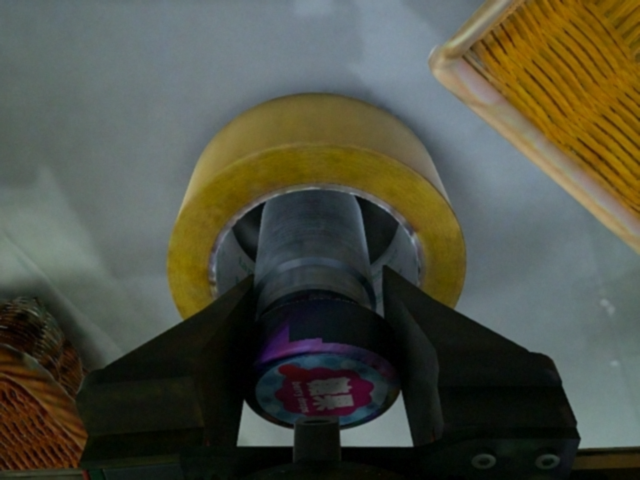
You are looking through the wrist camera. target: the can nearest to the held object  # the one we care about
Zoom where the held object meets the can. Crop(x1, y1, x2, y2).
crop(160, 230, 410, 480)
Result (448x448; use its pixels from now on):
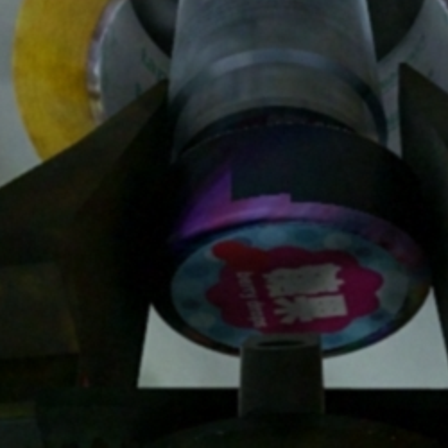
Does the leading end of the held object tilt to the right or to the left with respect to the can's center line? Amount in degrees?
0°
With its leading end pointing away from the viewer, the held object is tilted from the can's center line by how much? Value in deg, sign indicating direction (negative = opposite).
-10
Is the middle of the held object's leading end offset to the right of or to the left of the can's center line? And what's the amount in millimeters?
Right, 1.9 mm
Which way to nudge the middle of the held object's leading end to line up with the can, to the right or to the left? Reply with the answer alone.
Left
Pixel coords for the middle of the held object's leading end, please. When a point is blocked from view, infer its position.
(287, 210)
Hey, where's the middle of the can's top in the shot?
(276, 190)
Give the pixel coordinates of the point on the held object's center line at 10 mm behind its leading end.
(288, 257)
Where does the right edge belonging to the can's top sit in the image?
(385, 187)
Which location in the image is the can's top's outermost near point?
(273, 104)
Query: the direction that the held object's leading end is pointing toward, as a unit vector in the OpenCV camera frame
[-0.02, -0.69, 0.73]
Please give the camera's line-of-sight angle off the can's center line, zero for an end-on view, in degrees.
42°
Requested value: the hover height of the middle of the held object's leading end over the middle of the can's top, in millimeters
5.4 mm
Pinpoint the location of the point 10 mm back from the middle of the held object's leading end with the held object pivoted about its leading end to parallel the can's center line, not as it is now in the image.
(288, 250)
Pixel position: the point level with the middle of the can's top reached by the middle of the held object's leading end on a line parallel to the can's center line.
(286, 190)
